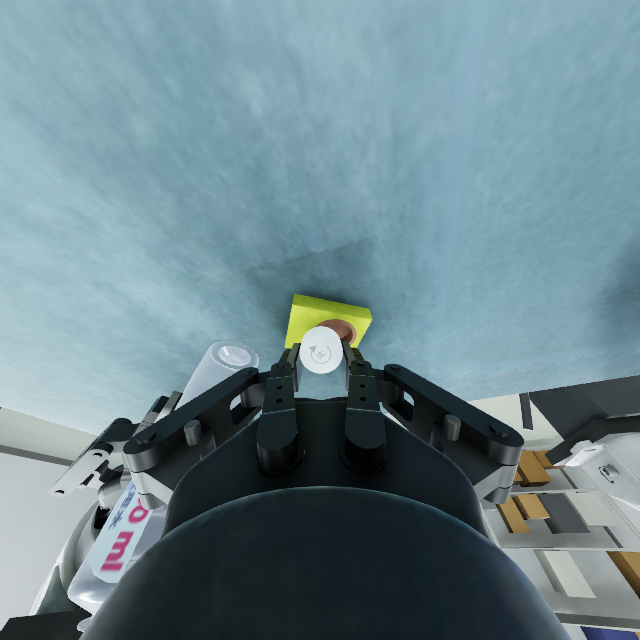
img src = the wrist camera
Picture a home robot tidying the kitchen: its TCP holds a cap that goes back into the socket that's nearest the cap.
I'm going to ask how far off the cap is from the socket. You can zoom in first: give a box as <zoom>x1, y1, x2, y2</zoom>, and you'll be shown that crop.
<zoom>230, 280, 360, 410</zoom>
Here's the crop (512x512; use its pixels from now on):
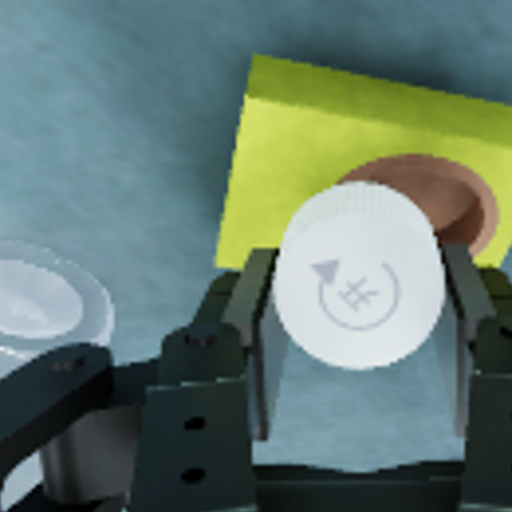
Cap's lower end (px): [359, 256]
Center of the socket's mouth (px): [408, 221]
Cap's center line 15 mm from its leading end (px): [359, 285]
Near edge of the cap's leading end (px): [355, 181]
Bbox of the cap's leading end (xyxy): [281, 181, 436, 328]
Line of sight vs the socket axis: 46.0°
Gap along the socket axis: 11.6 mm
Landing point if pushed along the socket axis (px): [359, 216]
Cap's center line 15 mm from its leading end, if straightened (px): [359, 316]

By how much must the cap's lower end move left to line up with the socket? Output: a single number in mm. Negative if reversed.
-10.7

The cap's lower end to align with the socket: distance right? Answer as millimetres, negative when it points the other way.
10.7

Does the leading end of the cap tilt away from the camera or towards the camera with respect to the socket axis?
Away

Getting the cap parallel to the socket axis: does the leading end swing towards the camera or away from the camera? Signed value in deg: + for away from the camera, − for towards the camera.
-28.0

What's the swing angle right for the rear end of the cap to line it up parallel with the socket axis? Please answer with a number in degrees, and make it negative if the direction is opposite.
-1.2
